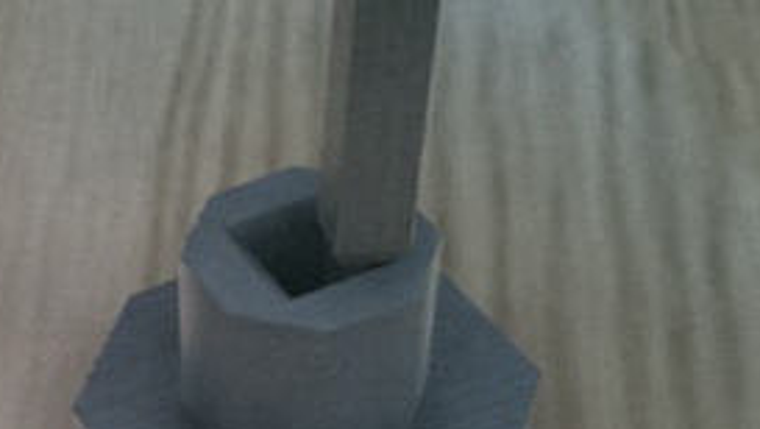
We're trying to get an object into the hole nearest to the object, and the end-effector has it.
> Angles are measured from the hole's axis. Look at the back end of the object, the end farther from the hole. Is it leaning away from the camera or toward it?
Away
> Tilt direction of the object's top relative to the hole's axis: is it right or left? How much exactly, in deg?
right, 1°
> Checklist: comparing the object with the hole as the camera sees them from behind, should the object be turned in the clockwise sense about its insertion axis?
No
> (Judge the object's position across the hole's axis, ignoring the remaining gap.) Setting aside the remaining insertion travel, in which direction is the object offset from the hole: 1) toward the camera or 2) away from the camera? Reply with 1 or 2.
1
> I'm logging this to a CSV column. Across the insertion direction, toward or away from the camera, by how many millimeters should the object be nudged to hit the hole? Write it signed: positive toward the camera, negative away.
-2
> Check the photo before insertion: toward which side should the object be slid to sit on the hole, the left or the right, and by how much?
The left, 5 mm
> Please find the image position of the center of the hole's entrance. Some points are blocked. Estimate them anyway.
[309, 243]
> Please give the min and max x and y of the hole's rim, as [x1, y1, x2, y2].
[226, 191, 395, 298]
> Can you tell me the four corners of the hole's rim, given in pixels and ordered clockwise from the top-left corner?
[226, 229], [331, 191], [395, 257], [286, 298]
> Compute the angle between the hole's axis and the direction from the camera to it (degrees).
50°
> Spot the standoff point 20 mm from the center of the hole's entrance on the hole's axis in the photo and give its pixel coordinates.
[317, 73]
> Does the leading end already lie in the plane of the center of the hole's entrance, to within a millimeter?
yes
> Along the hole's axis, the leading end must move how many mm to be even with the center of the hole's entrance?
1 mm
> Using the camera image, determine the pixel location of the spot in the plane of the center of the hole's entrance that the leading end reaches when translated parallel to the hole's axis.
[361, 256]
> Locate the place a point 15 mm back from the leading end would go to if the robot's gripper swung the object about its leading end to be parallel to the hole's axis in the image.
[370, 121]
